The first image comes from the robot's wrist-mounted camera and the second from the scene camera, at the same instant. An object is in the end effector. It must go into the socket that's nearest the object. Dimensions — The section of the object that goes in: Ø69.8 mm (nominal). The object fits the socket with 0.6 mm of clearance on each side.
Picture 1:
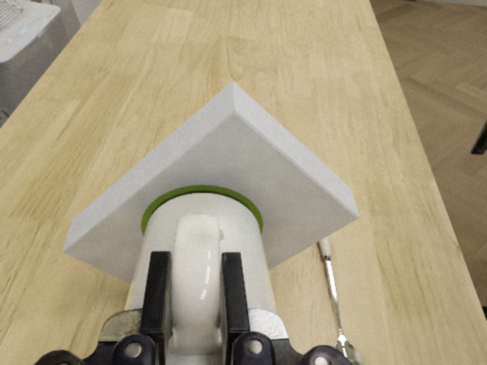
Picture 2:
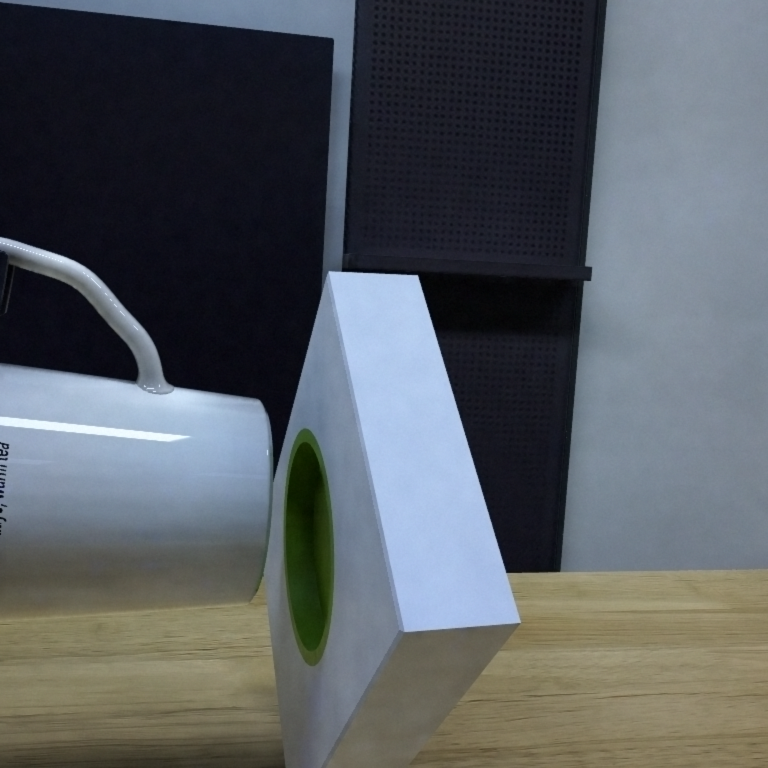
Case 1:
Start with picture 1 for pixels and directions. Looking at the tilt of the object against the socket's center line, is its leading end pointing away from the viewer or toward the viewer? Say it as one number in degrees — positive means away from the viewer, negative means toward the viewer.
3.9

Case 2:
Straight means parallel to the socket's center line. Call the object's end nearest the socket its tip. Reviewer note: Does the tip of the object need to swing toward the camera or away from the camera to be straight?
The tip needs to swing 3.9° toward the camera.

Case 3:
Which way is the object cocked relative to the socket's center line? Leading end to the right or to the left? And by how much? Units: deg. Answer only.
Right, 0.6 degrees

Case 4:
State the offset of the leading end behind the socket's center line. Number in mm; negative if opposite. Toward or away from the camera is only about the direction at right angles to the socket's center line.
-16.4

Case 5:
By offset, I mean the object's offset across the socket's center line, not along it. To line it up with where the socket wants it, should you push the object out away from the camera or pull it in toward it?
Push out

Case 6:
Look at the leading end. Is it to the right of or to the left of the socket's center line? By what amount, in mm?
Right, 0.5 mm
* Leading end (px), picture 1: (203, 233)
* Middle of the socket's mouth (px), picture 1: (202, 228)
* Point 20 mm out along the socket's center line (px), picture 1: (202, 252)
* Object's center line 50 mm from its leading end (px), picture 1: (201, 302)
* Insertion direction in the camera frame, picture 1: [-0.06, -0.68, 0.73]
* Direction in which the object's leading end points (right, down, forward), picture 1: [-0.05, -0.63, 0.77]
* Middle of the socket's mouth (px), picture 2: (305, 544)
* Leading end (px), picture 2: (255, 500)
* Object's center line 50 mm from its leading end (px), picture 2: (99, 494)
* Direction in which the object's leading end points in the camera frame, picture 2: [0.95, 0.08, 0.30]
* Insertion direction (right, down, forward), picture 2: [0.95, 0.01, 0.30]
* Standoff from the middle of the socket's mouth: 18.0 mm
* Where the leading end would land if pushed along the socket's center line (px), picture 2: (307, 498)
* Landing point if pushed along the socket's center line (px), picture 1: (203, 211)
